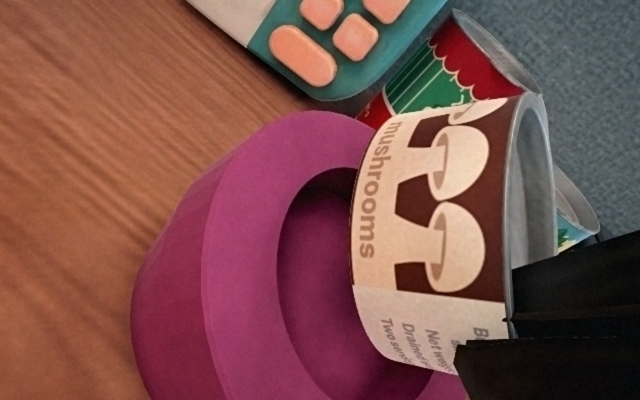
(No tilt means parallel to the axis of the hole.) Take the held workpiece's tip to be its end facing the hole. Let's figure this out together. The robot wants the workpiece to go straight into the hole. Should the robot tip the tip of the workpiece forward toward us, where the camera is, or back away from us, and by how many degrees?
Back away from us, 9.8 degrees.

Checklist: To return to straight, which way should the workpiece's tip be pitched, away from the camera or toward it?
The tip should be pitched 9.8° away from the camera.

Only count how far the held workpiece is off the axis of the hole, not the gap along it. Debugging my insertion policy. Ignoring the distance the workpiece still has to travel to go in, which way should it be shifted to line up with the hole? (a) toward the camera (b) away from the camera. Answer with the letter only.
a

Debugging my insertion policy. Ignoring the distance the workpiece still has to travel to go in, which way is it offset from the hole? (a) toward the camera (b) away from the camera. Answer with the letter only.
b

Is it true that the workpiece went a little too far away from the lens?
Yes

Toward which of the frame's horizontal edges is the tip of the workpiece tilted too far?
Toward the top edge

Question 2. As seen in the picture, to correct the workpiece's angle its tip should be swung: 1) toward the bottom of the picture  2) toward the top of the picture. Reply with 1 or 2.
1

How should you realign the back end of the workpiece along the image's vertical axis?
Tilt it up

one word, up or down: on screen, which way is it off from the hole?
up
